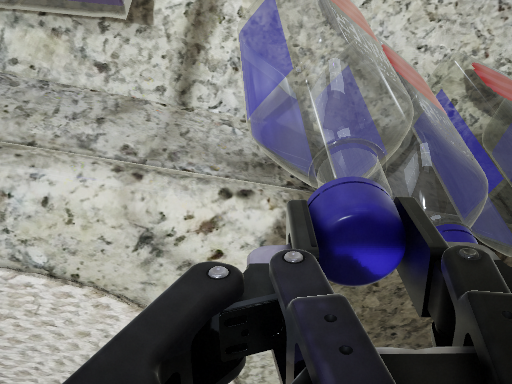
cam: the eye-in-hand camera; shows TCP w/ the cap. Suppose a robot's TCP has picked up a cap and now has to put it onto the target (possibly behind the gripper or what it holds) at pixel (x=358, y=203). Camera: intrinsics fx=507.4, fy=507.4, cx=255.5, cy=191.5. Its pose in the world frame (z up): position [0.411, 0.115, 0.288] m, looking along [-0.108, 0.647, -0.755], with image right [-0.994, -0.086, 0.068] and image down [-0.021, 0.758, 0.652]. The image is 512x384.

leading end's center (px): (348, 216)
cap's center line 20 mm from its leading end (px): (359, 252)
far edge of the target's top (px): (365, 226)
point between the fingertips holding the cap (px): (348, 223)
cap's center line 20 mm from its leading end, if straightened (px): (361, 262)
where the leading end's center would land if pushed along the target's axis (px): (338, 184)

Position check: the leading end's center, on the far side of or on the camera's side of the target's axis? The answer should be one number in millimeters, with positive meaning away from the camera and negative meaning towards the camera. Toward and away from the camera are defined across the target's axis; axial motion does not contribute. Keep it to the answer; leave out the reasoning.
-12.2

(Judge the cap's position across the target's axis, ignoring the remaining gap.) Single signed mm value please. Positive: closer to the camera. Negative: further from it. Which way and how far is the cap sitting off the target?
12.2

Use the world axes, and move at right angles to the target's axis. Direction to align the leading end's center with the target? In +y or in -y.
+y

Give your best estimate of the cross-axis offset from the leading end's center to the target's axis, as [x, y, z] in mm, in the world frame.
[-9.4, 9.1, 0.0]

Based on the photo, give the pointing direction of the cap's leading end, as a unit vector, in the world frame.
[-0.07, 0.19, -0.98]

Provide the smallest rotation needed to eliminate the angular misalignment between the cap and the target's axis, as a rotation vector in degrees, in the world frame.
[-11, -4, 0]

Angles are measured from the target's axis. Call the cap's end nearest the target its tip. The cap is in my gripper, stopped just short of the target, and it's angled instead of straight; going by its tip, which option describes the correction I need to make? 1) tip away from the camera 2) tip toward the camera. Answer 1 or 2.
2

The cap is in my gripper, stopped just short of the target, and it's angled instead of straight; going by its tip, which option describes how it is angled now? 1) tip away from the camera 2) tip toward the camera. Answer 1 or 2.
1
